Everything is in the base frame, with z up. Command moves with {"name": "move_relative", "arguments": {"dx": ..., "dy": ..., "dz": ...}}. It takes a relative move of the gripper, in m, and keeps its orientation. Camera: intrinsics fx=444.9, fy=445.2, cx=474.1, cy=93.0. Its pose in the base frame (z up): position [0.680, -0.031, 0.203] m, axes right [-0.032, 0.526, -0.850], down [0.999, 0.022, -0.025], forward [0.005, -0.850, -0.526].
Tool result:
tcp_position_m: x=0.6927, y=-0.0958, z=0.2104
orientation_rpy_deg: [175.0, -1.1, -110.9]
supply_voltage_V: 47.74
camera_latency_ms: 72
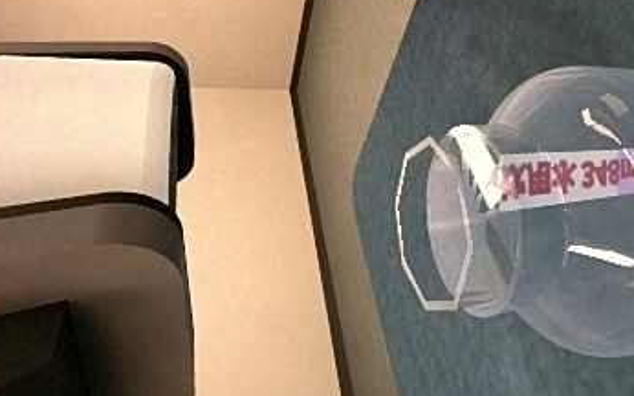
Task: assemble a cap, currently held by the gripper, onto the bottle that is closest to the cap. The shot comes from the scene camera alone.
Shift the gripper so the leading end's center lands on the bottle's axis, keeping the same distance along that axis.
{"name": "move_relative", "arguments": {"dx": 0.0078, "dy": -0.0043, "dz": 0.0000}}
